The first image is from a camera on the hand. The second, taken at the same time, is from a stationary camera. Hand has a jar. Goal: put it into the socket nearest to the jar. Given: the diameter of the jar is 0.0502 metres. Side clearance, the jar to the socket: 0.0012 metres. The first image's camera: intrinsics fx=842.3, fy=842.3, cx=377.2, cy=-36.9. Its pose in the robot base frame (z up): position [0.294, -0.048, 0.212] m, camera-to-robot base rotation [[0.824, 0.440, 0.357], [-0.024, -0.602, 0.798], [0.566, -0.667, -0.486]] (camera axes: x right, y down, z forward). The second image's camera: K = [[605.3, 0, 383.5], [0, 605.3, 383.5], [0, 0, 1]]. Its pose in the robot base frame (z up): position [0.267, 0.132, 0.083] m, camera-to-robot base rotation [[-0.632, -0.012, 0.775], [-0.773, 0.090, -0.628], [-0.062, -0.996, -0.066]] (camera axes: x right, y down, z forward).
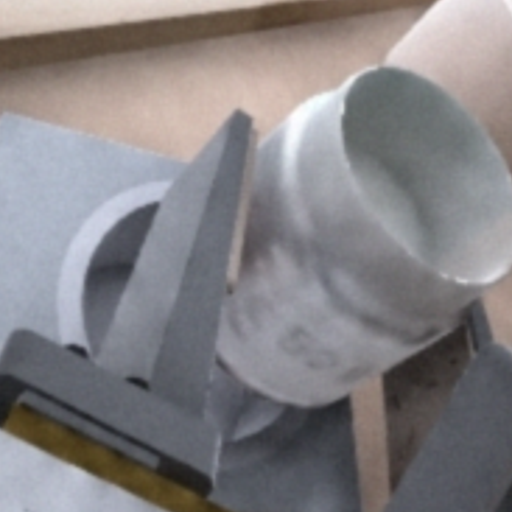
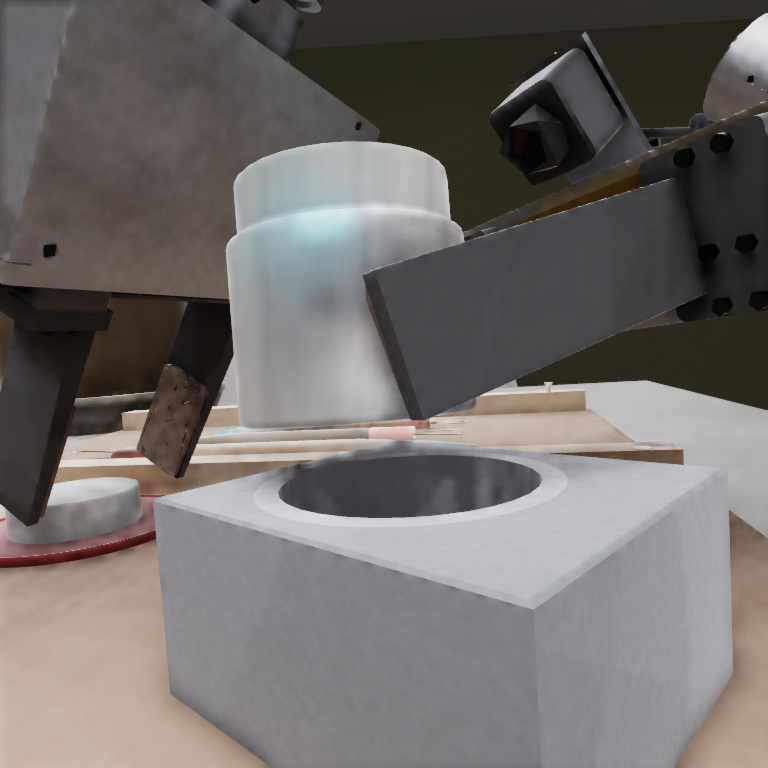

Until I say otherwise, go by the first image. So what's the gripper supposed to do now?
Swing the jar's tail end 4 degrees toward the top of the picture, pivoting on its leading end. Shift the jar 7.7 mm toward the top of the picture and 9.0 mm to the near side. Then slide it straight in.

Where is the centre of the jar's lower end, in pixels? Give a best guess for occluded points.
(281, 284)

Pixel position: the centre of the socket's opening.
(203, 309)

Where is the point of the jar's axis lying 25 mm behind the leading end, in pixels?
(352, 230)

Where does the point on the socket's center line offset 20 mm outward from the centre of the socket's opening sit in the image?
(249, 262)

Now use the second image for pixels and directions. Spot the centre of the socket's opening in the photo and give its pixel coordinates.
(408, 480)

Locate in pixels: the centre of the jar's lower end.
(359, 417)

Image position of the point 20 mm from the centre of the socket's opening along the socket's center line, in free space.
(402, 382)

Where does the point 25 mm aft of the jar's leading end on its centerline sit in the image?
(350, 301)

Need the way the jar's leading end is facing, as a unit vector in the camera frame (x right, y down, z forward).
[0.08, 1.00, -0.01]

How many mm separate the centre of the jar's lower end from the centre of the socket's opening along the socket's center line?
12.6 mm

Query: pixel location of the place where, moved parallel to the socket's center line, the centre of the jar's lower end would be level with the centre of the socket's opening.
(363, 475)

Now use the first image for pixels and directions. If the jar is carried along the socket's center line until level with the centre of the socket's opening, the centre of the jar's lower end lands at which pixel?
(252, 312)
